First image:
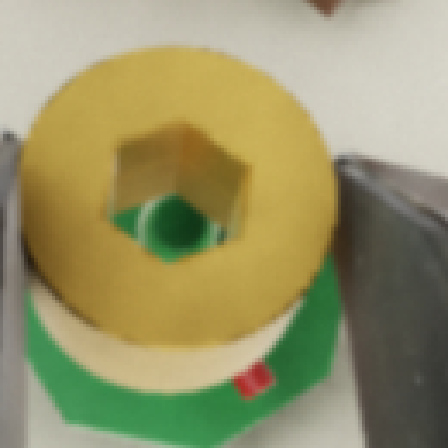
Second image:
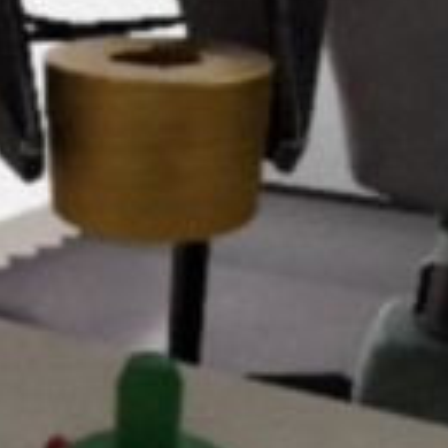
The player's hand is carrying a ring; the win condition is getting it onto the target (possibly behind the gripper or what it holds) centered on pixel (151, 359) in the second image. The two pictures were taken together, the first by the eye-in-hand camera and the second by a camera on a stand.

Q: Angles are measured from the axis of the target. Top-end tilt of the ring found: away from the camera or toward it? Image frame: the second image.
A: The top end is tilted 7° toward the camera.
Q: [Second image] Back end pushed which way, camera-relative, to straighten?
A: Away from the camera.
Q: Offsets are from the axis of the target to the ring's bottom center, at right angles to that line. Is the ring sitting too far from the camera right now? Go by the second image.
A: Yes
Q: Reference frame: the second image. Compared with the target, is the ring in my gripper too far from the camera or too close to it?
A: It's too far from the camera.
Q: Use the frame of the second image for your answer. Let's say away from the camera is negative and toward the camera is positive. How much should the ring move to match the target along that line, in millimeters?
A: +7.3 mm
